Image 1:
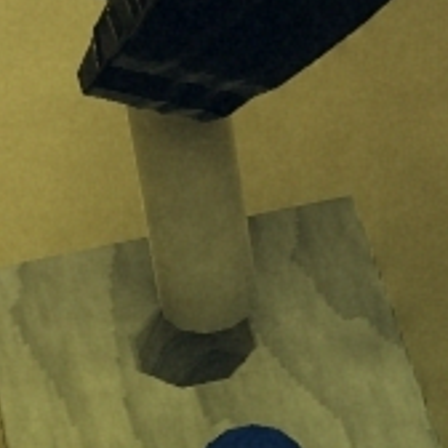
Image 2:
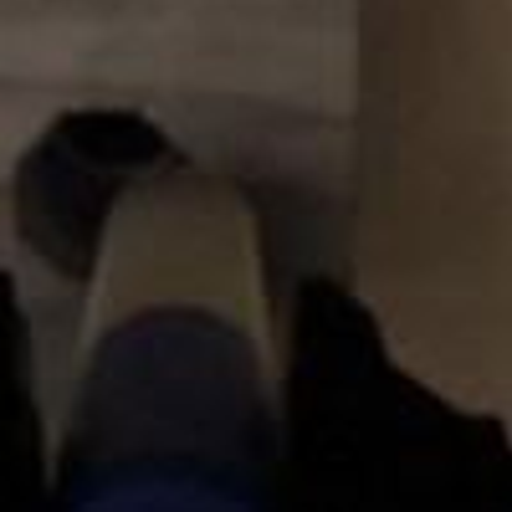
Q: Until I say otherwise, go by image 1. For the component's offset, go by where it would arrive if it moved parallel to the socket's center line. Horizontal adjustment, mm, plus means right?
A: -1.9 mm

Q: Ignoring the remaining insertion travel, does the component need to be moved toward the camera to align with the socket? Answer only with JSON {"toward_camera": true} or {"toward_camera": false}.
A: {"toward_camera": true}
